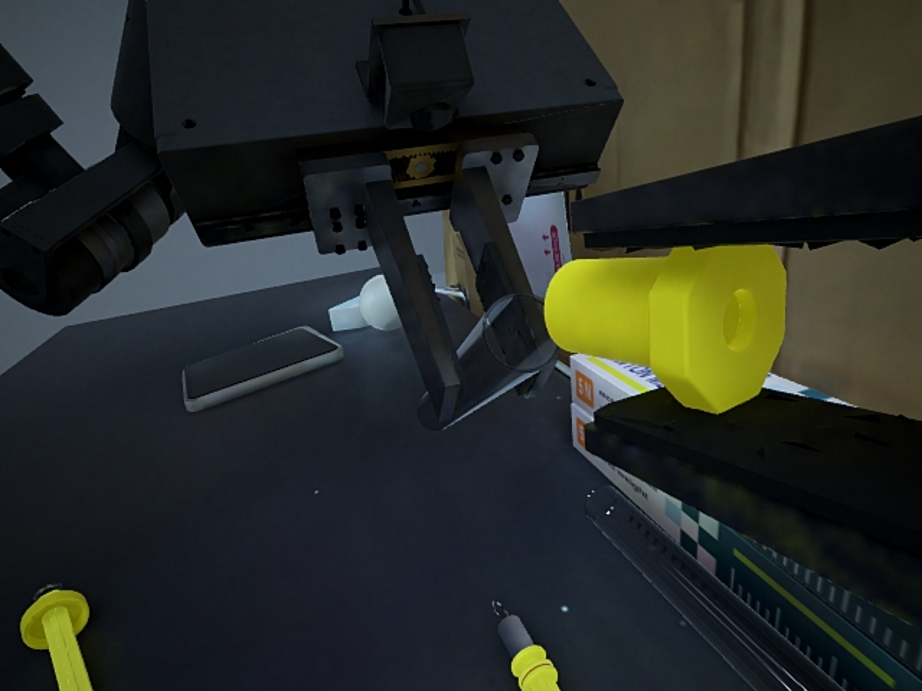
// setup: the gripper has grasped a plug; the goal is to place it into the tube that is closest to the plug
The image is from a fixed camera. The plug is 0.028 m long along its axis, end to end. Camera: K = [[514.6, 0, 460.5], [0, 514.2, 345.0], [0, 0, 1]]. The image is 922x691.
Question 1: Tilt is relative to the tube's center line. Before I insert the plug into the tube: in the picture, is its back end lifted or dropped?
Dropped
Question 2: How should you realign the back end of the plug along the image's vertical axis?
Tilt it up
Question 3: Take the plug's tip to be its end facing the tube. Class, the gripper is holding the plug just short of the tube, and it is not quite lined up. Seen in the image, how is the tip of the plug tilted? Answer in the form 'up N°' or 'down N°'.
up 19°
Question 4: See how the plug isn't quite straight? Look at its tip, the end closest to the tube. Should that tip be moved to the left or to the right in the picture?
Right
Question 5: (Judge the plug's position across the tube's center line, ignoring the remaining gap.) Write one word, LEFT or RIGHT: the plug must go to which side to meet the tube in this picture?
LEFT
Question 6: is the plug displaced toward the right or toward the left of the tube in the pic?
toward the right
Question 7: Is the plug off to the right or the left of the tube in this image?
The right
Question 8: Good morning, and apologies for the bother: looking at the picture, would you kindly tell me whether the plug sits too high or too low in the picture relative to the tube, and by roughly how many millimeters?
Too low, by 3.2 mm
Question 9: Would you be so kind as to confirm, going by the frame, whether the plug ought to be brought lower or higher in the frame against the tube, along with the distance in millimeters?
Higher, 3.2 mm
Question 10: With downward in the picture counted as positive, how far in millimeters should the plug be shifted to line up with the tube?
-3.2 mm
